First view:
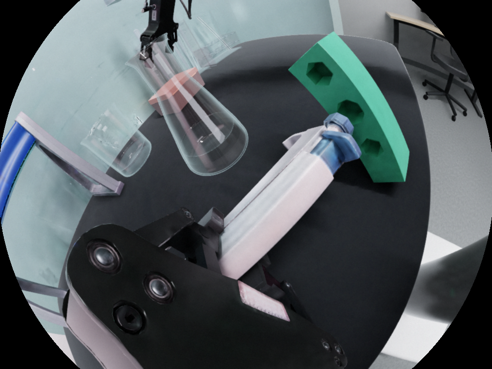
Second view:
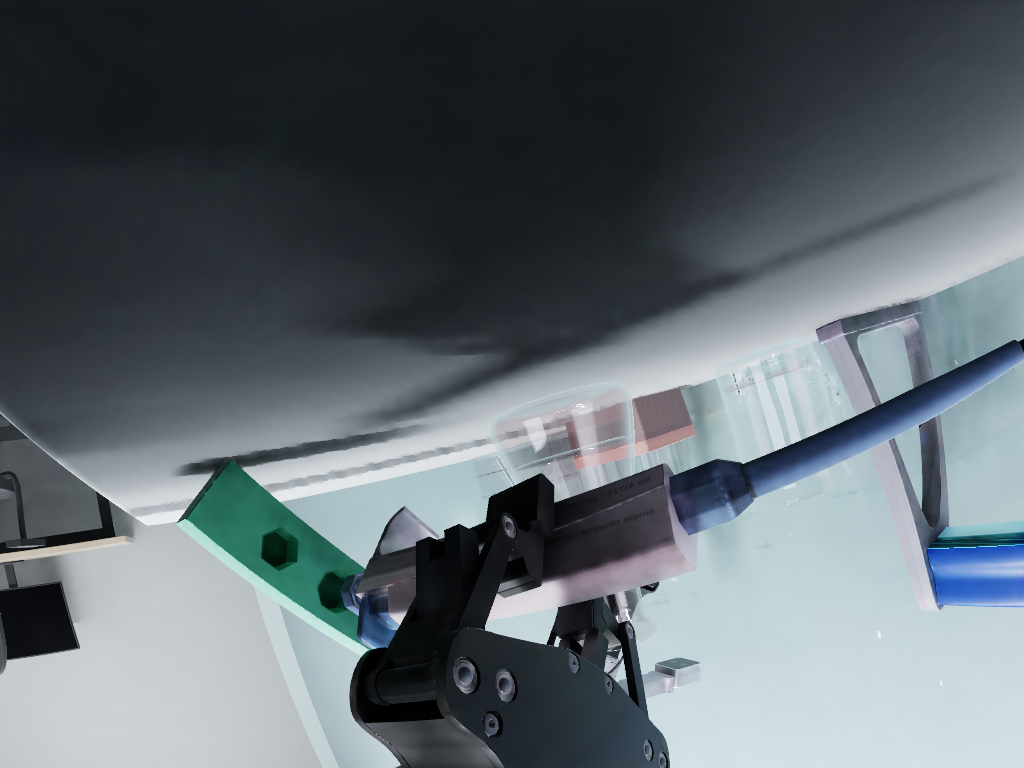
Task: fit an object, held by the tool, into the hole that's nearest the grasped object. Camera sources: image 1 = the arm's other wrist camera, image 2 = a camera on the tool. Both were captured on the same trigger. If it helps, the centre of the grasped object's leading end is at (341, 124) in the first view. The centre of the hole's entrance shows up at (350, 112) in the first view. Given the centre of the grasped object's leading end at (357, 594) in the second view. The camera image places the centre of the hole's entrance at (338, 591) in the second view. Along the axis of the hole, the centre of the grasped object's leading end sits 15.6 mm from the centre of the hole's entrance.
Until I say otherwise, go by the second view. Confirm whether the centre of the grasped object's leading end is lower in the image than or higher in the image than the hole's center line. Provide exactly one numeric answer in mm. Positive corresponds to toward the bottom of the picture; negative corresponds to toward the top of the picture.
+0.4
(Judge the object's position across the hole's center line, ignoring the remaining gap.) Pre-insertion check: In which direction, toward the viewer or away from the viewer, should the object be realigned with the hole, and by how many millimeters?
Toward the viewer, 1.9 mm
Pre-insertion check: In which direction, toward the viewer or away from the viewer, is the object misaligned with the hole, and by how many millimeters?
Away from the viewer, 1.9 mm
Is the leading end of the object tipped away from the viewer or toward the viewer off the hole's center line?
Toward
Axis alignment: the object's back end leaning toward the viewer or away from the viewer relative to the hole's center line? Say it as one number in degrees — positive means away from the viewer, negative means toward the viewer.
+8
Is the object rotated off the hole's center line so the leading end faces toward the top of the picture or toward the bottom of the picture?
Down
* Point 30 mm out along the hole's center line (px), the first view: (336, 141)
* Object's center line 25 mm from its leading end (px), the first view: (319, 151)
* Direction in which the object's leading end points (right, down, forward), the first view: [0.69, -0.73, 0.03]
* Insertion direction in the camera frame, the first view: [0.60, -0.77, 0.22]
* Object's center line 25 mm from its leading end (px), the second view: (396, 587)
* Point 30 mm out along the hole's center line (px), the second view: (370, 594)
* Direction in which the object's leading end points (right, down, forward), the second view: [-0.79, 0.40, 0.46]
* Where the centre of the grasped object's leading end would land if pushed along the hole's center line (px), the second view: (341, 592)
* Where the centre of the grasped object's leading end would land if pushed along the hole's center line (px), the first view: (348, 110)
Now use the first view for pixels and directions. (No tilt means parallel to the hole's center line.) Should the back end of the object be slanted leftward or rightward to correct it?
It should be slanted rightward.
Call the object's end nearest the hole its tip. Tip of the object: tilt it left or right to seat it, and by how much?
Left by 9°
